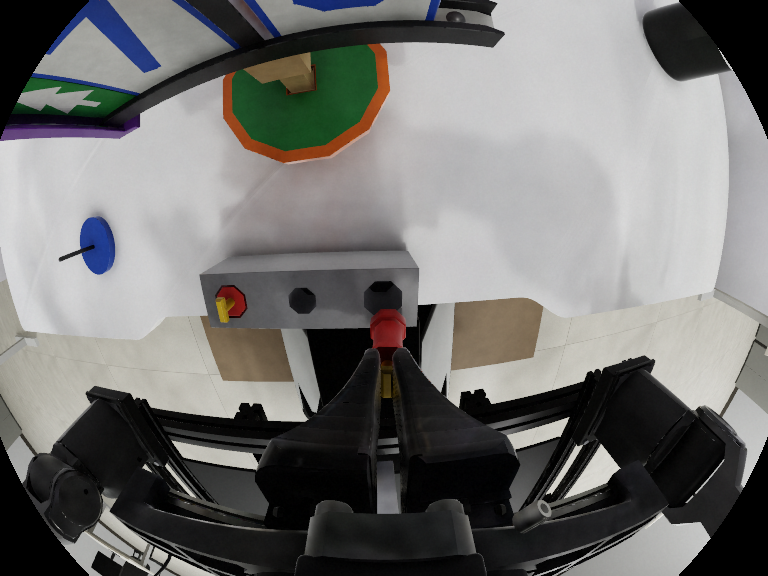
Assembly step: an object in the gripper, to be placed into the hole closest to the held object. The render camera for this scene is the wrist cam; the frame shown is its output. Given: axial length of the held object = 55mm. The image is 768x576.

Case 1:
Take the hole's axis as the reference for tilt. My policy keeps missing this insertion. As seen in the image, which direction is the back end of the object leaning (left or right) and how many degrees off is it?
Left, 4.4 degrees

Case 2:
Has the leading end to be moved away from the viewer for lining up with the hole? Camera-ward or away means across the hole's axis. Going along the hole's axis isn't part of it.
no

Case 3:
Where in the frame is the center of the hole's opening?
(383, 299)

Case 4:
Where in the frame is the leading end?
(388, 323)

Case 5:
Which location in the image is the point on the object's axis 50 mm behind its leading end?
(387, 378)

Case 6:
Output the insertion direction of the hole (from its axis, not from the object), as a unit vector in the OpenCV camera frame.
[-0.06, -0.34, 0.94]

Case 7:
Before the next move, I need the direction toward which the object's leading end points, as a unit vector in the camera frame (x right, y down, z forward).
[0.02, -0.34, 0.94]

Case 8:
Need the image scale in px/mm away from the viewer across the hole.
1.6

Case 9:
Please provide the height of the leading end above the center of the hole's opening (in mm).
5.2 mm

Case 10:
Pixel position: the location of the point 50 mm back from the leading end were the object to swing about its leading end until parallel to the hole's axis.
(396, 379)

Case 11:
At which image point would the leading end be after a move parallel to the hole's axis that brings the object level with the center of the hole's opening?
(387, 319)
